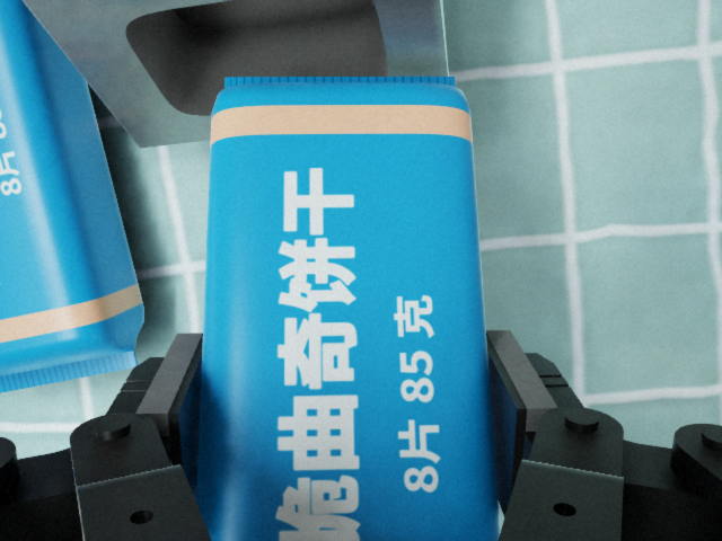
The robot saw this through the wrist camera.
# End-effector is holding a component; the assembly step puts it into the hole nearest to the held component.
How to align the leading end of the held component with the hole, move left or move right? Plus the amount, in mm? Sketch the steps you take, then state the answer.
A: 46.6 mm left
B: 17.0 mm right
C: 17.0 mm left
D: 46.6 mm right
Leading end at [340, 77], hole at [263, 59]
Gap along the axis ≈ 4.2 mm
Pushed straight in, it lands at [340, 62]
Its miss has a component of 76.6 px right
Scale that way ≈ 4.5 px/mm
Offset = 76.6 / 4.5 = 17.0 mm
Answer: C

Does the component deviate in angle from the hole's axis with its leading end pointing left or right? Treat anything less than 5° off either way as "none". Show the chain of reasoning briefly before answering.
Leading end at [340, 77]
50 mm back along its center line: [343, 295]
If it were straight, that would be at [342, 285]
The difference has a component of 2.8 px right
At about 5.01 px/mm, that's 2.8 / 5.01 = 0.6 mm
Its rear end leans asin(0.6 / 50) = 1° that way, so its leading end points left
Answer: none

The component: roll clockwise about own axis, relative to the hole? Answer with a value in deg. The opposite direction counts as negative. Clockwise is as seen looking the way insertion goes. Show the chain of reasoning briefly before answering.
Across its leading end, its midline runs from [232, 78] to [447, 77]
Matched to the hole, that would run from [237, 88] to [448, 65]
So it's rolled about 11° clockwise
Answer: 11

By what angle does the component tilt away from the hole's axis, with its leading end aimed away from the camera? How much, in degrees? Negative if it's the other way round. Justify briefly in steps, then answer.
Leading end at [340, 77]
50 mm back along its center line: [343, 295]
If it were straight, that would be at [342, 285]
The difference has a component of 11.4 px away from the camera
At about 1.93 px/mm, that's 11.4 / 1.93 = 5.9 mm
Its rear end leans asin(5.9 / 50) = 7° that way, so its leading end points toward the camera
Answer: -7

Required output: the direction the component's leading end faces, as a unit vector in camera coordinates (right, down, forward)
[-0.02, -0.96, 0.29]
